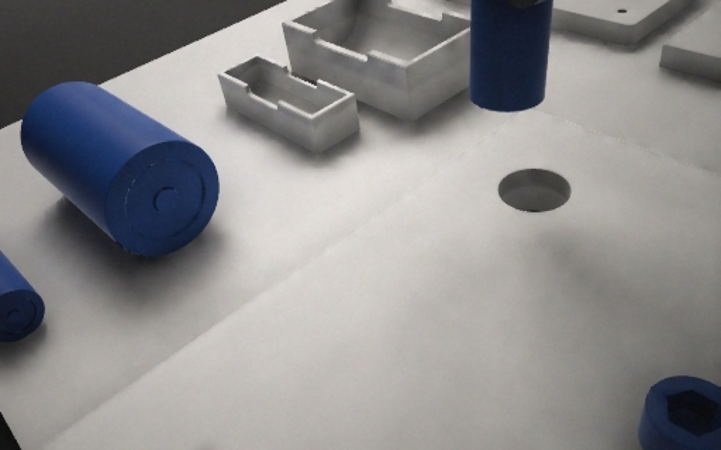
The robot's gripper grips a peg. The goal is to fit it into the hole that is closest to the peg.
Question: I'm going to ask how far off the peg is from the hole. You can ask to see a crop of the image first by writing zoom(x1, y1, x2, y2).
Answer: zoom(360, 0, 720, 360)
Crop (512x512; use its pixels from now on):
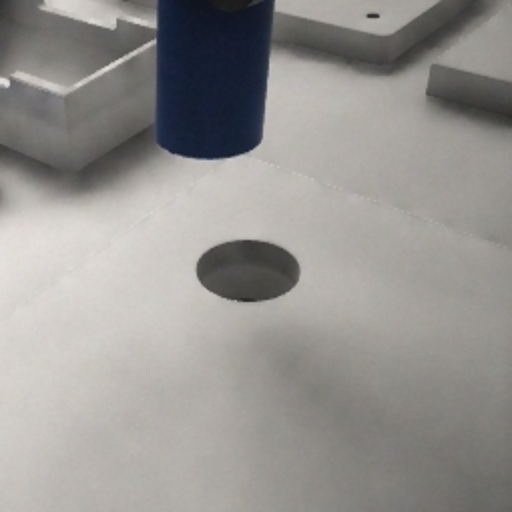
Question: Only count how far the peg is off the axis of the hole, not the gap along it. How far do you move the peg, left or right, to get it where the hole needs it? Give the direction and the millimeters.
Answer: 7.0 mm right
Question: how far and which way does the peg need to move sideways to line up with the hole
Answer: 7.0 mm right
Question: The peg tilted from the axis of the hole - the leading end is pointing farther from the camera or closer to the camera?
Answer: Closer
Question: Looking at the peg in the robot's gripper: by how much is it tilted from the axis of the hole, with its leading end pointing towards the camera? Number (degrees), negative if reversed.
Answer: 7
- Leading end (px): (208, 139)
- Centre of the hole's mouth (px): (247, 269)
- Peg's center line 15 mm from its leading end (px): (213, 42)
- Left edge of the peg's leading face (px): (154, 138)
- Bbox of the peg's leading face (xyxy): [154, 119, 262, 161]
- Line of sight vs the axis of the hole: 52 degrees
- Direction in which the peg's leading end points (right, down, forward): [0.08, 0.83, 0.56]
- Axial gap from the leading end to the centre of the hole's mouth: 26.2 mm
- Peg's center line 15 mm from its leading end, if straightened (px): (209, 47)
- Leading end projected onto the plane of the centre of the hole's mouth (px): (205, 272)
